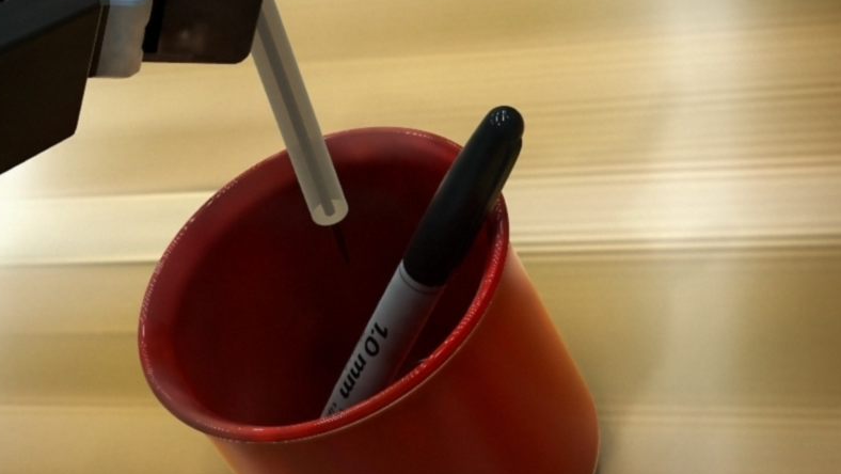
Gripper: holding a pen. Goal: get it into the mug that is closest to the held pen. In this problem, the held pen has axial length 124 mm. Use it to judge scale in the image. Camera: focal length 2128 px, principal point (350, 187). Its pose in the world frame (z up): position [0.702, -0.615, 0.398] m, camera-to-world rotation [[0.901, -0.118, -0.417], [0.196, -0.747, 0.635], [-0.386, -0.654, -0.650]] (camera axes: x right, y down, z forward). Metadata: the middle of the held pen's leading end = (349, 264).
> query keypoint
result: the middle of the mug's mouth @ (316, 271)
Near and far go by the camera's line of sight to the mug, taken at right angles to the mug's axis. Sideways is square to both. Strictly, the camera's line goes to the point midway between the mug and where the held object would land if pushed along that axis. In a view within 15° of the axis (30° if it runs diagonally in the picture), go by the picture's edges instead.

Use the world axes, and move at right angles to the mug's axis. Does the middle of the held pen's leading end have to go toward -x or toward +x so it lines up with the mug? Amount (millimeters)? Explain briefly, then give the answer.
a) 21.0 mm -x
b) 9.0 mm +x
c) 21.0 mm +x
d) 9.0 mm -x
Move to the right ≈ -6.9 mm, along [0.82, 0.58, 0.00]
Move away from the viewer ≈ 5.8 mm, along [-0.58, 0.82, 0.00]
x: -6.9 × 0.82 + 5.8 × -0.58 = -9.0 mm
Answer: d

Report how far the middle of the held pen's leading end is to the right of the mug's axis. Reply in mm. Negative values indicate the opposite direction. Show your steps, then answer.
Leading end at (349, 264), mug at (316, 271)
Gap along the axis ≈ 1.8 mm
Pushed straight in, it lands at (352, 270)
Its miss has a component of 31.5 px to the right
Scale that way ≈ 4.53 px/mm
Offset = 31.5 / 4.53 = 7.0 mm
Answer: 7.0

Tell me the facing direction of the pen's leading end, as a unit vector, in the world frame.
[-0.12, -0.08, -0.99]

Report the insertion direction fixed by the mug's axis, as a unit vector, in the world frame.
[0.00, 0.00, -1.00]

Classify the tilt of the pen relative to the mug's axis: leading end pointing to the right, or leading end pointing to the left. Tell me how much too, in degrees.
Left, 9°

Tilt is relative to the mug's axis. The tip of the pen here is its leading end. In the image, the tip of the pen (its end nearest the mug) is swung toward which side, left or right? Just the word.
left

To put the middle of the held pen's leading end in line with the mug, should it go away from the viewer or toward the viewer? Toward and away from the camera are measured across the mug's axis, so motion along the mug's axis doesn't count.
Away

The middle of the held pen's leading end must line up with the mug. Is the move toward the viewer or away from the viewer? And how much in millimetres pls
Away, 5.8 mm

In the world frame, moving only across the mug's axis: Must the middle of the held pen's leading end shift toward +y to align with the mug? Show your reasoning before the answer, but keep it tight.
Move to the right ≈ -6.9 mm, along [0.82, 0.58, 0.00]
Move away from the viewer ≈ 5.8 mm, along [-0.58, 0.82, 0.00]
y: -6.9 × 0.58 + 5.8 × 0.82 = 0.8 mm
Answer: Yes

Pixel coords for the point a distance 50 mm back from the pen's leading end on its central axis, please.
(286, 93)

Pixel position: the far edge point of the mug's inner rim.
(254, 170)

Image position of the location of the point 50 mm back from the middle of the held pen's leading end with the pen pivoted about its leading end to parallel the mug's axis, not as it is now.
(254, 110)
